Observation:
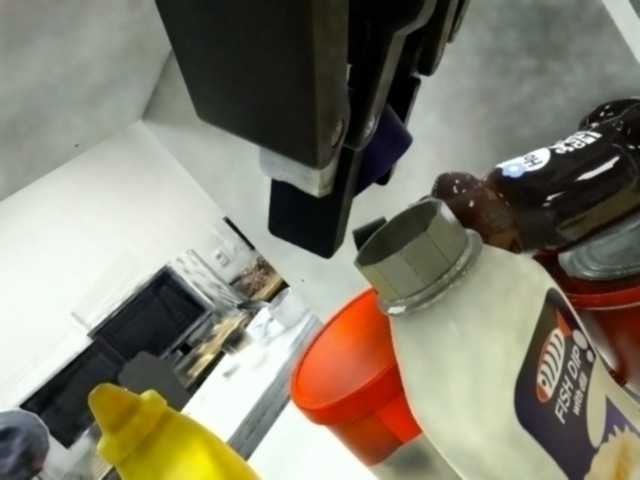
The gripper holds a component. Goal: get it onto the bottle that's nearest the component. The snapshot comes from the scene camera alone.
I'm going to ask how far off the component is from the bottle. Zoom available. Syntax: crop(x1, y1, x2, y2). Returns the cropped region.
crop(250, 50, 490, 290)
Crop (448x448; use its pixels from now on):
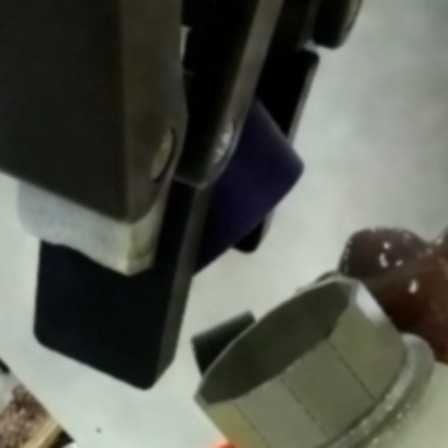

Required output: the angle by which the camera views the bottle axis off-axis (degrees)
73

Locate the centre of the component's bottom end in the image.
(205, 241)

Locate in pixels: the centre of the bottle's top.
(272, 340)

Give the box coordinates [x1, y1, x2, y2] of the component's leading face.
[111, 165, 306, 318]

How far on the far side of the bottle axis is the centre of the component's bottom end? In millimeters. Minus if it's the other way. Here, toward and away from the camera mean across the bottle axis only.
-1

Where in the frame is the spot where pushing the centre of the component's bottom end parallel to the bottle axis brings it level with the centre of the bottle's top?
(281, 336)

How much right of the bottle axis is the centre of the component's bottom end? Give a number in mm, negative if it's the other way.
2

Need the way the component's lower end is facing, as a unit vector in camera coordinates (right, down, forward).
[0.62, 0.76, 0.21]

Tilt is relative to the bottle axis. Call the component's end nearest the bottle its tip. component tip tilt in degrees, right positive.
-2

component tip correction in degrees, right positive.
2

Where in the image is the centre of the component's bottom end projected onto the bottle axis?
(196, 247)

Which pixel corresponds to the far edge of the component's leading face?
(194, 229)

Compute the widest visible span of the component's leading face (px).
246

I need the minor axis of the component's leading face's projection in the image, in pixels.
39

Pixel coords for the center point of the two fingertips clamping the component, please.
(161, 289)
